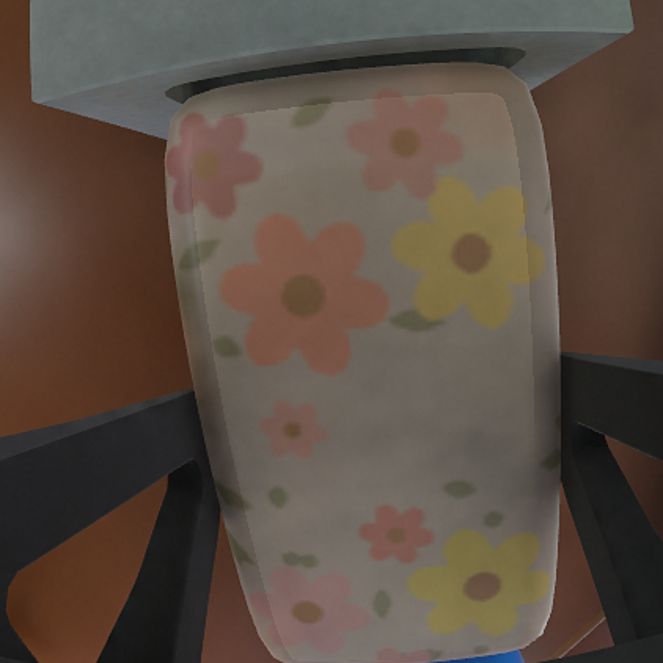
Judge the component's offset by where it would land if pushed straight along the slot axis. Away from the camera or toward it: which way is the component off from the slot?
toward
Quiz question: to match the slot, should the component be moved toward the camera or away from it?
Away from it
